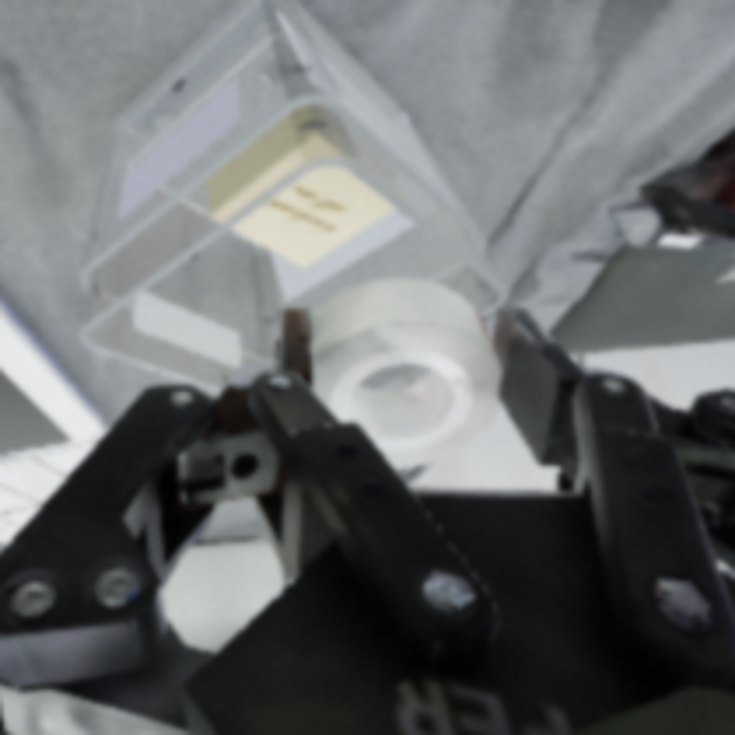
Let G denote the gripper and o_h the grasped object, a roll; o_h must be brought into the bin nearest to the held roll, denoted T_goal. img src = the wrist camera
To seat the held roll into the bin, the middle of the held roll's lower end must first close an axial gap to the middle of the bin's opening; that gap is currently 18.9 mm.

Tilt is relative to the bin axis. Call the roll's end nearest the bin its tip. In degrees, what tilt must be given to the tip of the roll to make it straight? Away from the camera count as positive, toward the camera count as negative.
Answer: -21°

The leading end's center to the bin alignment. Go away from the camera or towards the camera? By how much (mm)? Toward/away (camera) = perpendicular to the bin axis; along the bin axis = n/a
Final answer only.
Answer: 1.0 mm away

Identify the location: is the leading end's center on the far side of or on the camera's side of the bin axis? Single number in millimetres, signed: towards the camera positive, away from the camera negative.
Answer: 1.0

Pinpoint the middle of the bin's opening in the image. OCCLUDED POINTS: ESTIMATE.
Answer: (300, 319)

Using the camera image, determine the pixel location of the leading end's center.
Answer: (389, 354)

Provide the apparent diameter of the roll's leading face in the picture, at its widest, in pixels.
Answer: 192

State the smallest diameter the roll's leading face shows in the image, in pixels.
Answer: 139

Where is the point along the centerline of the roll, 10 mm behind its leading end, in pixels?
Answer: (395, 378)

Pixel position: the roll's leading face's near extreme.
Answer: (377, 279)

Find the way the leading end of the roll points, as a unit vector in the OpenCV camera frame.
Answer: [0.01, -0.60, 0.80]

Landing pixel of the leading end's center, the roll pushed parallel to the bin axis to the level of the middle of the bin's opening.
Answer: (374, 299)

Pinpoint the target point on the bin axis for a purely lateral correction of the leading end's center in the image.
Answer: (311, 373)
